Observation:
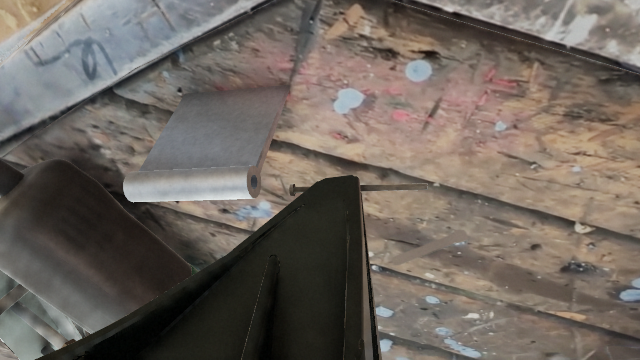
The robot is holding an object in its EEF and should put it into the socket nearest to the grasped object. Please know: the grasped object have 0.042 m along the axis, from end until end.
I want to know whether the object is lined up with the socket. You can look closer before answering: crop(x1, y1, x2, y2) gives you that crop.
crop(180, 70, 370, 260)
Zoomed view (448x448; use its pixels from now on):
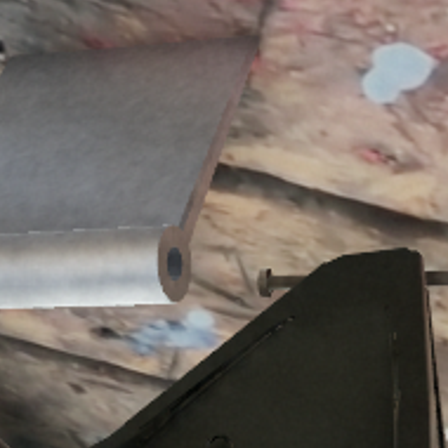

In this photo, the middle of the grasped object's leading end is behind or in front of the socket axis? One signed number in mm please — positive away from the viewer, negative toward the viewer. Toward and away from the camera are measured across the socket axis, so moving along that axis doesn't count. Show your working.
Leading end at (261, 283), socket at (174, 263)
Gap along the axis ≈ 14.1 mm
Pushed straight in, it lands at (165, 286)
Its miss has a component of 9.8 px toward the viewer
Scale that way ≈ 3.32 px/mm
Offset = 9.8 / 3.32 = 3.0 mm
=> -3.0

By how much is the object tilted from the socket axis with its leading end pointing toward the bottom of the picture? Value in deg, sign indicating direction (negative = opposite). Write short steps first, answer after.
Leading end at (261, 283)
20 mm back along its center line: (411, 279)
If it were straight, that would be at (408, 278)
The difference has a component of 1.5 px toward the bottom of the picture
At about 7.86 px/mm, that's 1.5 / 7.86 = 0.2 mm
Its back end leans asin(0.2 / 20) = 1° that way, so its leading end points toward the top of the picture
=> -1

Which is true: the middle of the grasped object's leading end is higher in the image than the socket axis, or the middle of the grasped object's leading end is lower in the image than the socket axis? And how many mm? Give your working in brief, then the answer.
Leading end at (261, 283), socket at (174, 263)
Gap along the axis ≈ 14.1 mm
Pushed straight in, it lands at (165, 286)
Its miss has a component of 22.2 px toward the bottom of the picture
Scale that way ≈ 7.31 px/mm
Offset = 22.2 / 7.31 = 3.0 mm
=> 3.0 mm lower

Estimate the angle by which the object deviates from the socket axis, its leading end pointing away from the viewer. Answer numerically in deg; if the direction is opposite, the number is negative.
-6

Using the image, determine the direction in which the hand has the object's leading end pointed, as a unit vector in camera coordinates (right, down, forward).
[-0.97, 0.03, 0.23]

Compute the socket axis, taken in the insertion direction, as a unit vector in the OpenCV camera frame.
[-0.94, 0.04, 0.33]

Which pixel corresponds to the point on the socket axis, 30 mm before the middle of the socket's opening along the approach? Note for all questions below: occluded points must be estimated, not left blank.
(383, 255)

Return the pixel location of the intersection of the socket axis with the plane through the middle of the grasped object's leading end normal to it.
(269, 259)

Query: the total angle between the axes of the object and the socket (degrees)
6
